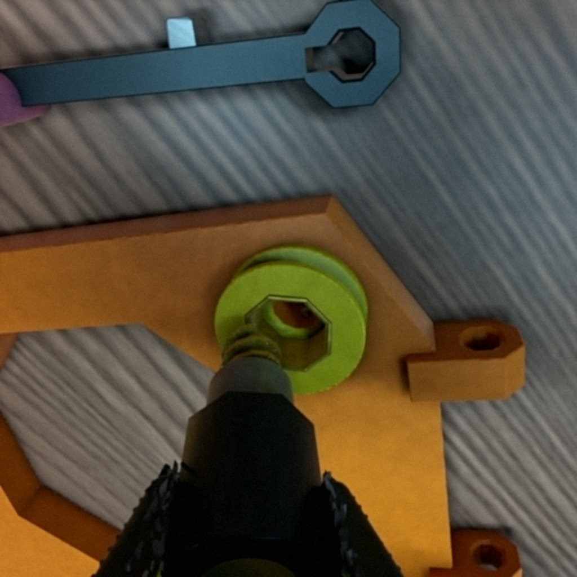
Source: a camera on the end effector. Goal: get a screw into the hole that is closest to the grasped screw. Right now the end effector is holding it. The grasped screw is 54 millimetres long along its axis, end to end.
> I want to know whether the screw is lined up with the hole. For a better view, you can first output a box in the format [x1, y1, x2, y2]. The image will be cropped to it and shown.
[70, 220, 400, 550]
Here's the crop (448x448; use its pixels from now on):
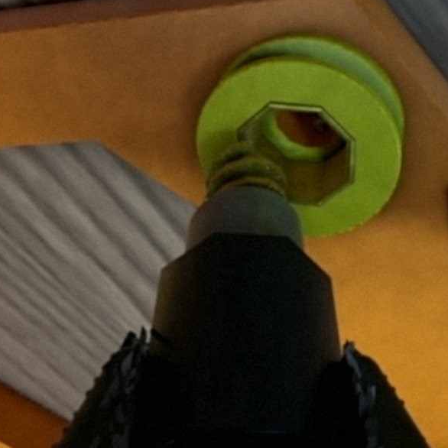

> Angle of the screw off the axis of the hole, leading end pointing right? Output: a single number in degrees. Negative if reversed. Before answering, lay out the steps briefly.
Leading end at (246, 169)
30 mm back along its center line: (244, 311)
If it were straight, that would be at (185, 308)
The difference has a component of 55.7 px right
At about 8.27 px/mm, that's 55.7 / 8.27 = 6.7 mm
Its back end leans asin(6.7 / 30) = 13° that way, so its leading end points left
Answer: -13

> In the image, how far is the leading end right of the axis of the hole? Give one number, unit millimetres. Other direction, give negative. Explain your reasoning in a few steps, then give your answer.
Leading end at (246, 169), hole at (295, 157)
Gap along the axis ≈ 5.1 mm
Pushed straight in, it lands at (253, 152)
Its miss has a component of 40.0 px left
Scale that way ≈ 6.1 px/mm
Offset = 40.0 / 6.1 = 6.6 mm
Answer: -6.6

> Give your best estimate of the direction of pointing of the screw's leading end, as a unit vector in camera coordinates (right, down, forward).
[-0.05, -0.47, 0.88]

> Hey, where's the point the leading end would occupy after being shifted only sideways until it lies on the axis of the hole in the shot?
(289, 174)
